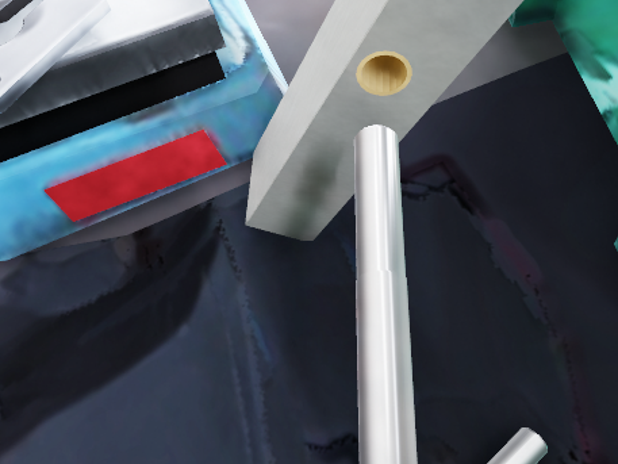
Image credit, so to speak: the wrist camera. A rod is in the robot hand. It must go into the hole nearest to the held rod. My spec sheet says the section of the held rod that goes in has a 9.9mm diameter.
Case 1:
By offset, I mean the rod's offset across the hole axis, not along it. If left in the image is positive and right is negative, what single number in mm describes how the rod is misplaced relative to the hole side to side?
+2.3 mm
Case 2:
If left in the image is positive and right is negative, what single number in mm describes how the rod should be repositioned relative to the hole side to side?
-2.3 mm
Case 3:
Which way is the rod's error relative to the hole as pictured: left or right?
Left
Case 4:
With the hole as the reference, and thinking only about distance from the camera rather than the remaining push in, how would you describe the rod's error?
Closer to the camera than the target
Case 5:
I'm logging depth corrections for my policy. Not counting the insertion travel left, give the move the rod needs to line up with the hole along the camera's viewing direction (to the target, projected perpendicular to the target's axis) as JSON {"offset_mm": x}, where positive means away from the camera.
{"offset_mm": 1.7}
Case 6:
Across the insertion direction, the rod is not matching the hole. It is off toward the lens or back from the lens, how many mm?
Toward the lens, 1.7 mm.
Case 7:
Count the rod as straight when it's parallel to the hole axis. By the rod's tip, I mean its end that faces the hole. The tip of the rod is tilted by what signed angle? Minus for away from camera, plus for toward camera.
+6.3°
